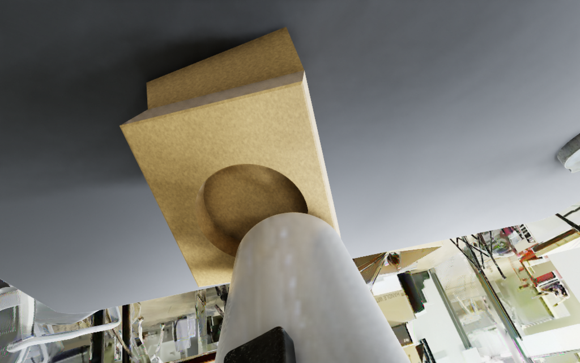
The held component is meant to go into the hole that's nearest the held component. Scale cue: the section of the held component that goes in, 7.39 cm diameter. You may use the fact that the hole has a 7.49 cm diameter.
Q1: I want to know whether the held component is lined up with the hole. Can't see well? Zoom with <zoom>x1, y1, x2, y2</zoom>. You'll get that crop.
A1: <zoom>110, 13, 460, 363</zoom>
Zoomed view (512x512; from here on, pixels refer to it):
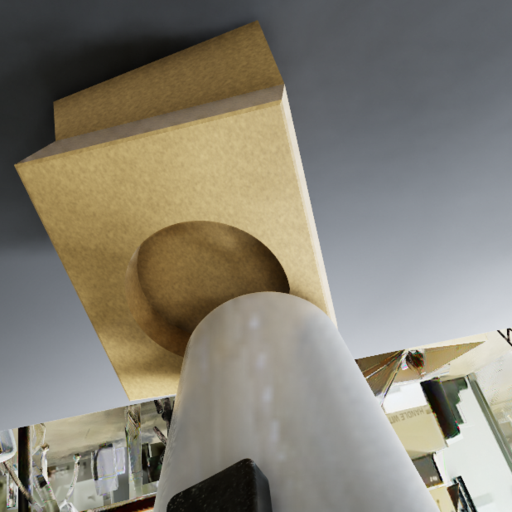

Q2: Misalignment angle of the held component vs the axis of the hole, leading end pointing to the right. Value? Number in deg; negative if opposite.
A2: -7.8

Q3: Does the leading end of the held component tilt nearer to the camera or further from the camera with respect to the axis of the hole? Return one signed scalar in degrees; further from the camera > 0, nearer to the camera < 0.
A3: 7.2

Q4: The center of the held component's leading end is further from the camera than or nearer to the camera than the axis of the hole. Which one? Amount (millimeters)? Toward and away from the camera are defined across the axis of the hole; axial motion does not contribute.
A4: 22.0 mm further

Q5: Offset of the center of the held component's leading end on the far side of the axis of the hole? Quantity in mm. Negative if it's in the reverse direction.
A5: 22.0
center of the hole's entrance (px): [207, 297]
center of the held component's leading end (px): [264, 360]
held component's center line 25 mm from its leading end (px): [269, 396]
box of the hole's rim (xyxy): [124, 220, 290, 362]
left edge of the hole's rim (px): [124, 281]
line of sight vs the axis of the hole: 34.5°
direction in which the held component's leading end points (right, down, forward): [-0.09, -0.36, 0.93]
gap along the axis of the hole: 9.1 mm
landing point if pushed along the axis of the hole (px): [265, 347]
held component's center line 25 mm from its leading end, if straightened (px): [260, 401]
